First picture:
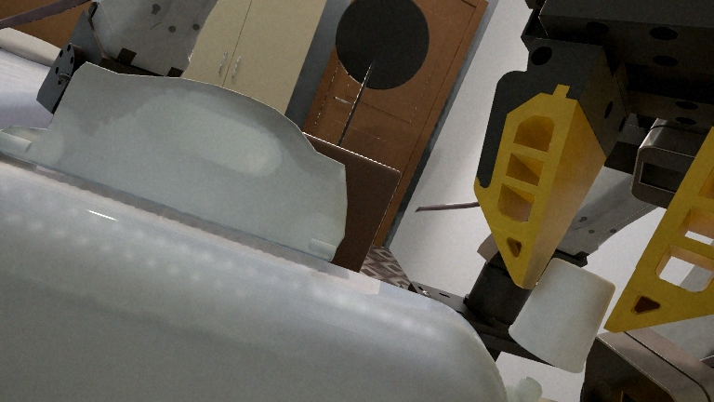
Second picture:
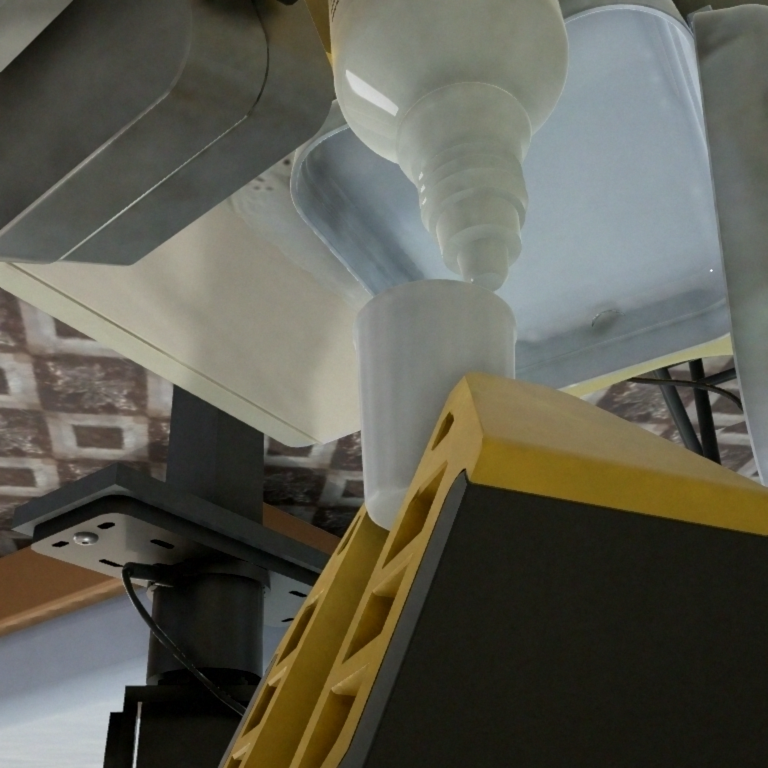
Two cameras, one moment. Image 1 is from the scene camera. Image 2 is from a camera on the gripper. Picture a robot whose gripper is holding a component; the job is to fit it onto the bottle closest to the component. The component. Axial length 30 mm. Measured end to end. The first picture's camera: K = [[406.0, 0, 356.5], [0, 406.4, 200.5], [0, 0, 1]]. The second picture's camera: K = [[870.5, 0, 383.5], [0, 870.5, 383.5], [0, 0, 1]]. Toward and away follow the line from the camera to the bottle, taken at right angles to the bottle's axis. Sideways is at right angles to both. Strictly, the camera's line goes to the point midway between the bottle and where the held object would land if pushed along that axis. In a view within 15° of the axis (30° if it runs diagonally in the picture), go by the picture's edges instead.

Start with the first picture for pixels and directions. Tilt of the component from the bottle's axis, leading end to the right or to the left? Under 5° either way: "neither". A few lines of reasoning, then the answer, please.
Leading end at (543, 350)
30 mm back along its center line: (583, 270)
If it were straight, that would be at (585, 272)
The difference has a component of 2.6 px to the left
At about 3.53 px/mm, that's 2.6 / 3.53 = 0.7 mm
Its back end leans asin(0.7 / 30) = 1° that way, so its leading end points to the right
Answer: neither
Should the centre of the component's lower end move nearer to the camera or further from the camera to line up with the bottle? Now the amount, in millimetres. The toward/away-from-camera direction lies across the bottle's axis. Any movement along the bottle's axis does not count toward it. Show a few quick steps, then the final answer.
The first picture: leading end at (543, 350), bottle at (533, 382)
The second picture: leading end at (434, 328), bottle at (487, 283)
Let g be the gap along the axis, d the offset away from the first picture's camera, and s the offset to the right in the first picture
s ≈ -1.9 mm
In the first picture it looks 10.7 mm out along the axis: 0.94 g + 0.35 d = 10.7
In the second picture it looks -8.9 mm across the axis (right is positive): -0.93 d + 0.38 s = -8.9
Solving: g = 8.1 mm, d = 8.8 mm
Answer: 8.8 mm nearer
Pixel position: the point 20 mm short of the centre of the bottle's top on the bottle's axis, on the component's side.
(562, 328)
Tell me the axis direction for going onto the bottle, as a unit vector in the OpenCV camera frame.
[-0.38, 0.91, 0.17]
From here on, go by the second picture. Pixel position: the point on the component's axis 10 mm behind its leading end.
(436, 384)
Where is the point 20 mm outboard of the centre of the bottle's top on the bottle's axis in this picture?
(504, 391)
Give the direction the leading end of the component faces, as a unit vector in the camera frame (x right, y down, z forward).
[0.00, -0.85, 0.53]
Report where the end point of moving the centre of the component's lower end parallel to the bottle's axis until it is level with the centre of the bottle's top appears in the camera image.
(429, 286)
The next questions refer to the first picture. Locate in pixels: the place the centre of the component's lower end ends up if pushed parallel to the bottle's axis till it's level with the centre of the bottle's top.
(532, 370)
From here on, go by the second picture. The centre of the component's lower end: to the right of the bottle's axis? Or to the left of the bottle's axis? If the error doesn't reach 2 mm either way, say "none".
left
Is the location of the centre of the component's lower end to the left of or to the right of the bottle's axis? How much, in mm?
9.0 mm left
